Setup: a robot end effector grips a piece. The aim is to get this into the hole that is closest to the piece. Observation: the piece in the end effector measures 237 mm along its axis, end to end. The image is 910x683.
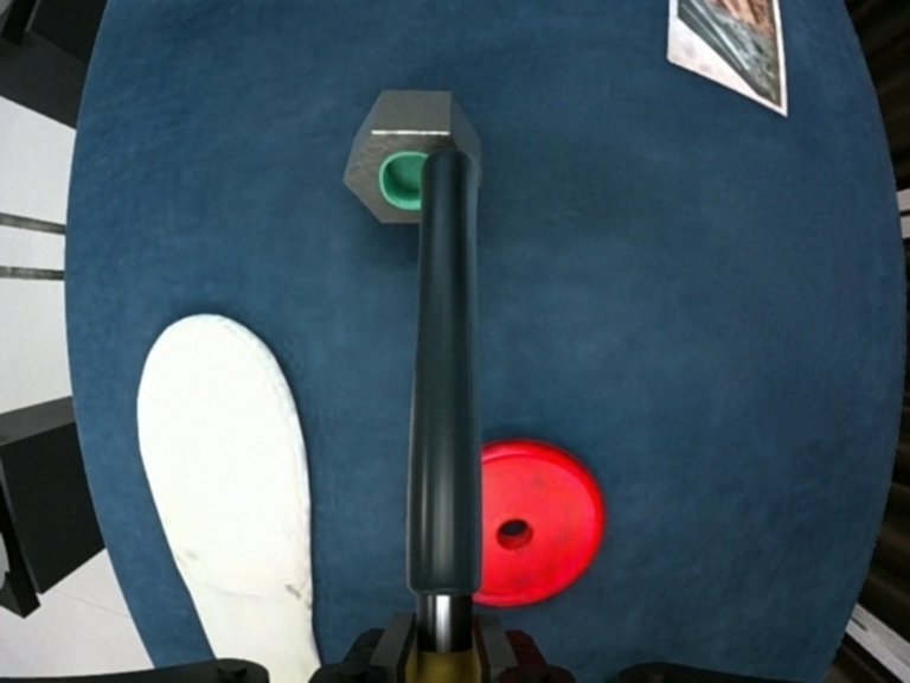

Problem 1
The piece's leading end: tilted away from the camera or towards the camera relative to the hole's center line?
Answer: towards
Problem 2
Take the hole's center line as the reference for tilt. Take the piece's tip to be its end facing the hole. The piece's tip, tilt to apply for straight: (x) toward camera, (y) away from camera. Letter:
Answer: y
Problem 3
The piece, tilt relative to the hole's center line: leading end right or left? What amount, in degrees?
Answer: 0 deg
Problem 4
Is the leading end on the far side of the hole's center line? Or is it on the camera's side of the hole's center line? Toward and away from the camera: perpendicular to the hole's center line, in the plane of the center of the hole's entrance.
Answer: camera's side
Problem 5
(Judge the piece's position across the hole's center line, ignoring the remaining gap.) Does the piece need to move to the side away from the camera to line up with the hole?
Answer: Yes
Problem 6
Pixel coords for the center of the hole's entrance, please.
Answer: (411, 182)
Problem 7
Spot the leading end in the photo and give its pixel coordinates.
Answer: (449, 170)
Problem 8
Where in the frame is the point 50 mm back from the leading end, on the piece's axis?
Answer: (447, 285)
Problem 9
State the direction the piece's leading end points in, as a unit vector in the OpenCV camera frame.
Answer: [0.00, -0.89, 0.46]
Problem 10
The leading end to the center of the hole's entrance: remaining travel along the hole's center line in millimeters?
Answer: 4.3 mm
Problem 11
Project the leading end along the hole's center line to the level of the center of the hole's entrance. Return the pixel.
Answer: (449, 163)
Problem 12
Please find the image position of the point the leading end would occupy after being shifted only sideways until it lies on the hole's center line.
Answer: (411, 189)
